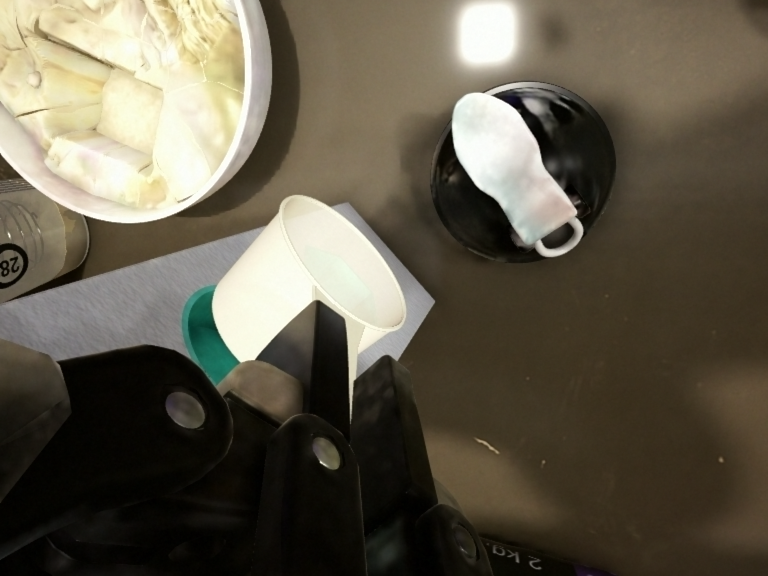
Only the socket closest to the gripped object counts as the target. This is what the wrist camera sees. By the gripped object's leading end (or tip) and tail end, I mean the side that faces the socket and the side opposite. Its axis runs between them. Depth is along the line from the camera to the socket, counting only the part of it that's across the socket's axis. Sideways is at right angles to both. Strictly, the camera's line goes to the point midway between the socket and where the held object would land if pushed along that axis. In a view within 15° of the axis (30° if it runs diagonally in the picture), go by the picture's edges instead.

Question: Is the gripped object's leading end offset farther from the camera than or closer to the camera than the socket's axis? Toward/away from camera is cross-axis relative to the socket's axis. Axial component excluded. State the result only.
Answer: farther

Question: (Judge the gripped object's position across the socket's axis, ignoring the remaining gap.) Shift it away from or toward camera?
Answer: Toward

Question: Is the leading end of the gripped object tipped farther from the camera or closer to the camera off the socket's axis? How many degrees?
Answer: 1° closer

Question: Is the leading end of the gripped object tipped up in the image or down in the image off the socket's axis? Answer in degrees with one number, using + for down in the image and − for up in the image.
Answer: -1
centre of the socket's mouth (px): (255, 347)
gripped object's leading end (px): (270, 332)
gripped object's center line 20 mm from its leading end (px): (311, 294)
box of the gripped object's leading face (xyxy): [210, 278, 321, 391]
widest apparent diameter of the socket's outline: 148 px
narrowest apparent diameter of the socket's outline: 93 px
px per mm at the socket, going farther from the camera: 2.0
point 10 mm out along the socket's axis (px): (274, 329)
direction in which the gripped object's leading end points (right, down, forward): [-0.71, 0.60, 0.37]
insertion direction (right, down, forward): [-0.70, 0.61, 0.38]
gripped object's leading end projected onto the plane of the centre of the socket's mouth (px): (257, 344)
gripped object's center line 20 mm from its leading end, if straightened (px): (310, 294)
